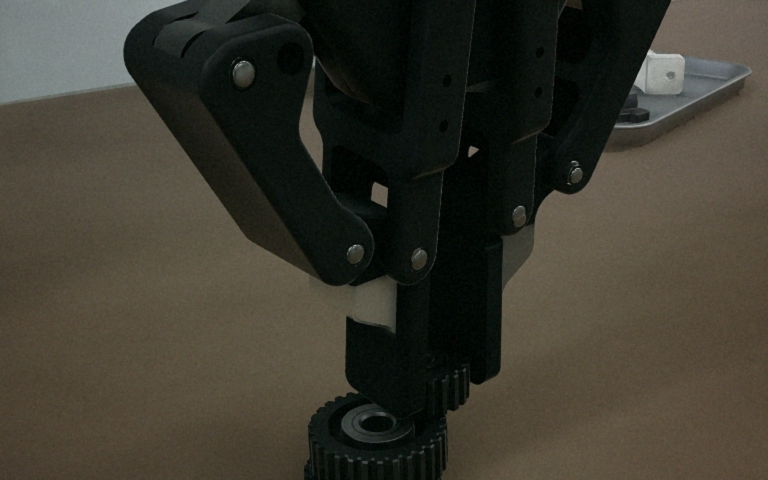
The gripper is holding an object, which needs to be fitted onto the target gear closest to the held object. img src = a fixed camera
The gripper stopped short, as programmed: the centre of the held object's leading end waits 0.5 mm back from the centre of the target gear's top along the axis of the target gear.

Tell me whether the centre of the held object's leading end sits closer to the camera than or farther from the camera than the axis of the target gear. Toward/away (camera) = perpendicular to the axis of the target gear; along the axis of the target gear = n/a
Farther
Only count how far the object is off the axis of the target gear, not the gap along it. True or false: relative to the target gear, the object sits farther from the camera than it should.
True
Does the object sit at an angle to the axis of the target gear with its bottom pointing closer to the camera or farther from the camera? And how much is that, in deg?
0 deg
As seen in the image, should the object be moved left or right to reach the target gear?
Left
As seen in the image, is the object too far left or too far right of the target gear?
Too far right
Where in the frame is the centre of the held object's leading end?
[423, 393]
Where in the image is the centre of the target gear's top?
[377, 421]
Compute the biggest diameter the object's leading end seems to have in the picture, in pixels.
92
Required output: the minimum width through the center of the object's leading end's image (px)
48
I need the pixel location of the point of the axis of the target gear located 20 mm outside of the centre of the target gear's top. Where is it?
[373, 345]
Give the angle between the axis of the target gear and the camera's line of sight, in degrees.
58
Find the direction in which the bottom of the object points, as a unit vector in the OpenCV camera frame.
[0.03, 0.92, 0.39]
